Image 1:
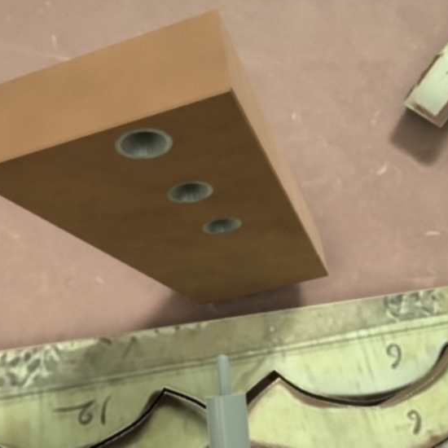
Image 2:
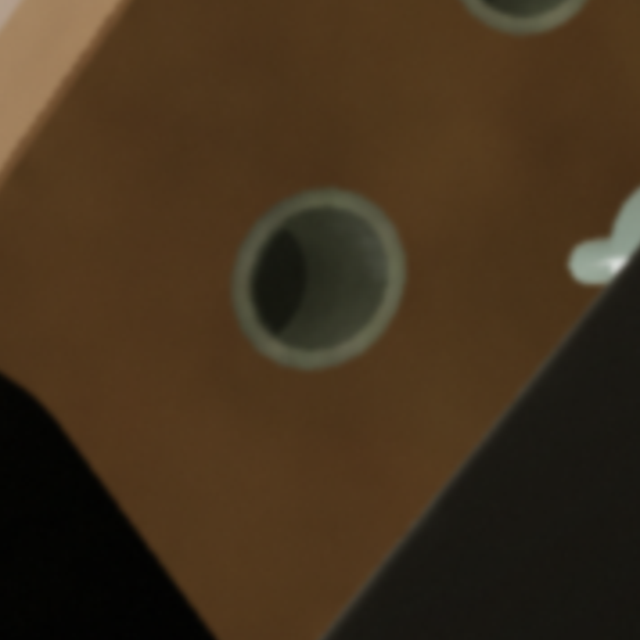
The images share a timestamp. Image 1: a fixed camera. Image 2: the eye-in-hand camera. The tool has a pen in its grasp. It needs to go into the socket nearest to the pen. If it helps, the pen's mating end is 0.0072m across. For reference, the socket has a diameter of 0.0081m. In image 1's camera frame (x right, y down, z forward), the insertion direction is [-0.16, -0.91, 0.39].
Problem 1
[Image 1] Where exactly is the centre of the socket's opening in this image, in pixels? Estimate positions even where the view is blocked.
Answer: x=189, y=192
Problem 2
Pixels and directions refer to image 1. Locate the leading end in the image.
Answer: x=221, y=354
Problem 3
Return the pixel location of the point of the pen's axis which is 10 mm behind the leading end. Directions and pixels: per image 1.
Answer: x=226, y=411
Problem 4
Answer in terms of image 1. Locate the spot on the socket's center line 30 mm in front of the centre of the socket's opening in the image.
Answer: x=208, y=332
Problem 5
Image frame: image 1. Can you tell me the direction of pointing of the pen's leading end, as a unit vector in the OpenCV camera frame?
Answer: [-0.09, -0.96, 0.25]
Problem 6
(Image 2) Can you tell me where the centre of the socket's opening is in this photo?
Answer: x=320, y=278
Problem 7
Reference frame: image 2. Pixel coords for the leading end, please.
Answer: x=578, y=264
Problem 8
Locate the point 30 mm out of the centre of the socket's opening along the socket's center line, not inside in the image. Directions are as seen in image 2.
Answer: x=582, y=266
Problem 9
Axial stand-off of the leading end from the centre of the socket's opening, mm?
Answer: 34.6 mm
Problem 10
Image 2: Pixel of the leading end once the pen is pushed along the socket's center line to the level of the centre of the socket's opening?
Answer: x=272, y=278
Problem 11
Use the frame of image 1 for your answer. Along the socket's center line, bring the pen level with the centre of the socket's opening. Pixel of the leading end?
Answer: x=198, y=187
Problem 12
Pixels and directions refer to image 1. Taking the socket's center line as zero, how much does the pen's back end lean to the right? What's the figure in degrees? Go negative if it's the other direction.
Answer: -3
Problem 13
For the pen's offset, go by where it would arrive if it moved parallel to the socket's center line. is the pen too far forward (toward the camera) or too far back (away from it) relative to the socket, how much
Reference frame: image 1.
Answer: too far forward, 2.0 mm
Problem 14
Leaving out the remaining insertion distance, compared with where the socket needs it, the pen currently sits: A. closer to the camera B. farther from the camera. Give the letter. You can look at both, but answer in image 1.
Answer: A
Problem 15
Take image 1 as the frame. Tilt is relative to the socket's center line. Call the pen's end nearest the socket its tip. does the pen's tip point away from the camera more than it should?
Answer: no
